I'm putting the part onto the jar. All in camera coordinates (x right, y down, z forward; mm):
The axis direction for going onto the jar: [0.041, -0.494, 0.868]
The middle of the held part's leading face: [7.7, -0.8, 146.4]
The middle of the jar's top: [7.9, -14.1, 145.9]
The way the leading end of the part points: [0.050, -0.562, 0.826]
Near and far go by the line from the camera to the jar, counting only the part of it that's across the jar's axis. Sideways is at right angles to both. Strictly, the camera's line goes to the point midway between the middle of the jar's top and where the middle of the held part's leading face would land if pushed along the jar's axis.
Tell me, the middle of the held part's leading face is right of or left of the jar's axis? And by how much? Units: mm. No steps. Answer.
left, 0.4 mm
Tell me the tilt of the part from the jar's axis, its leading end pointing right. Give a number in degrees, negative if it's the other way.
1
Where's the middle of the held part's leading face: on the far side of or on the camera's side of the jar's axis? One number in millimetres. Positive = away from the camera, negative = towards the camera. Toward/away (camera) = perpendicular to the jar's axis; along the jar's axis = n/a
11.8
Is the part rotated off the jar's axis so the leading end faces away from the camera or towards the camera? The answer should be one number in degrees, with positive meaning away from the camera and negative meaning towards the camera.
-5
